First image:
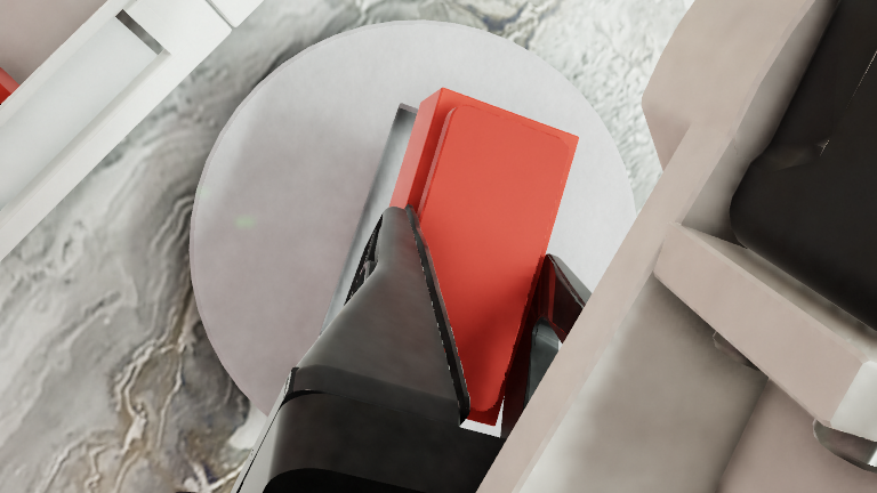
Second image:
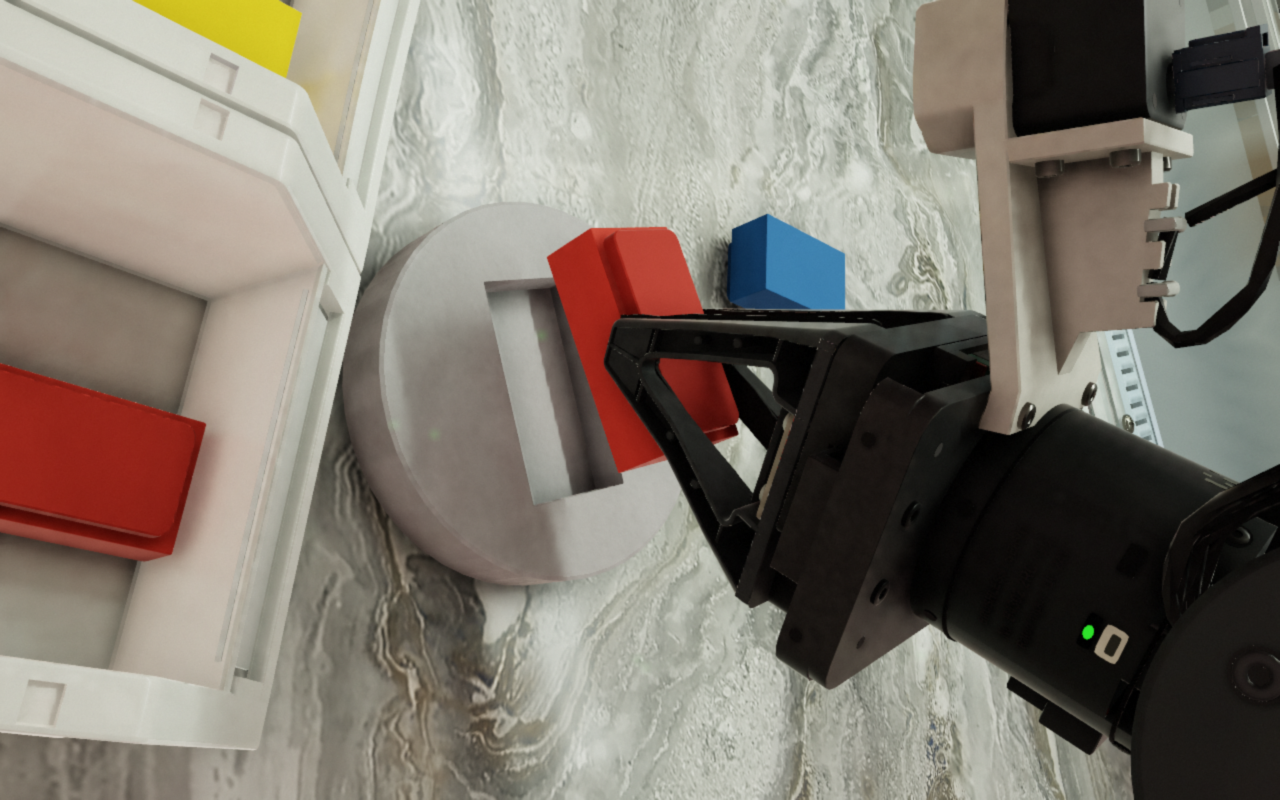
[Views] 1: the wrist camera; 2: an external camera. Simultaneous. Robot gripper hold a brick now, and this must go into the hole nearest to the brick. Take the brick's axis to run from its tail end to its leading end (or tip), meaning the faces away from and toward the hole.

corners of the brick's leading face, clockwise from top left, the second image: (545, 256), (623, 253), (691, 453), (618, 473)
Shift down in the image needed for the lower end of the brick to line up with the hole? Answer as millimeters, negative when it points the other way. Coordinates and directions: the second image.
1.7
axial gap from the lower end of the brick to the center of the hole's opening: 30.6 mm
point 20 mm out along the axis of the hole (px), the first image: (432, 258)
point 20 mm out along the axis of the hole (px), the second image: (596, 372)
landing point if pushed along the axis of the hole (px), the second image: (557, 379)
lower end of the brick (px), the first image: (445, 256)
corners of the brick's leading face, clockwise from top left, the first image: (420, 100), (547, 146), (470, 410), (337, 374)
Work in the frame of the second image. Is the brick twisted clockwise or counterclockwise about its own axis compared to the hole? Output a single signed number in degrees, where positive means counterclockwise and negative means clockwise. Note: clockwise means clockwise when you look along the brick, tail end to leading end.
1
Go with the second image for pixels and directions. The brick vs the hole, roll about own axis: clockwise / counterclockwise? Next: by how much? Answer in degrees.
counterclockwise, 1°
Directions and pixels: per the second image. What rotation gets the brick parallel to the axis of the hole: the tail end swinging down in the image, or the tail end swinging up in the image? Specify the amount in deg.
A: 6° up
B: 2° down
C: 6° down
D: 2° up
C
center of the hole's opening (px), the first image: (422, 250)
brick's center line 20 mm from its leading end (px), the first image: (470, 258)
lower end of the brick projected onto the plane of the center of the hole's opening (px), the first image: (428, 244)
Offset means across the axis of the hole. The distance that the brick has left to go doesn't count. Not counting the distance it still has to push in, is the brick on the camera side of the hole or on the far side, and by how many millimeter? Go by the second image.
On the far side, 1.2 mm.
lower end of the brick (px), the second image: (620, 357)
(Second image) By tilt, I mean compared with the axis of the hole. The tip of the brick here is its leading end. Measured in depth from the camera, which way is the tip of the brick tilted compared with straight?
Toward the camera
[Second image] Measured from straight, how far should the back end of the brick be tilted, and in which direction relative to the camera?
5°, toward the camera
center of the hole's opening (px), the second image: (556, 385)
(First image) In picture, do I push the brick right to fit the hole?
No
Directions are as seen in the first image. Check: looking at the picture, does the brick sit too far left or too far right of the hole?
Too far right
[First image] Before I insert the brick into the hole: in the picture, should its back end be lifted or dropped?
Dropped
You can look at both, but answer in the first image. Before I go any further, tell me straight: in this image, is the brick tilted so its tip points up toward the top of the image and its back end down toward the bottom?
No
